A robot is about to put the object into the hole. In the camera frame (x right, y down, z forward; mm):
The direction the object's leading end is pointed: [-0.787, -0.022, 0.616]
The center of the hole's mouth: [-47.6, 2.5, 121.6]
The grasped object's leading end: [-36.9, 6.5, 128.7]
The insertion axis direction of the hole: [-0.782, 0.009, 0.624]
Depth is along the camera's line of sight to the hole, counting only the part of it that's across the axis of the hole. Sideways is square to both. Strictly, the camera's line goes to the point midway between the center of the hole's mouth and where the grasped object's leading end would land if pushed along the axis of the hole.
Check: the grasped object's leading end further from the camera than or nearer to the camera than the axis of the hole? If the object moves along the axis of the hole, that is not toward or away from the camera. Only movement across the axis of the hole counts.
further
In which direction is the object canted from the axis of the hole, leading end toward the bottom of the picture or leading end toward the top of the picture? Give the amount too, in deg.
up, 1.7°
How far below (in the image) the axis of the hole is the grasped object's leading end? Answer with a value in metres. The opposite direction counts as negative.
+0.0034
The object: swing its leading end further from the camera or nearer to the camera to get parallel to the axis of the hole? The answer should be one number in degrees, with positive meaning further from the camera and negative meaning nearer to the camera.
+0.6
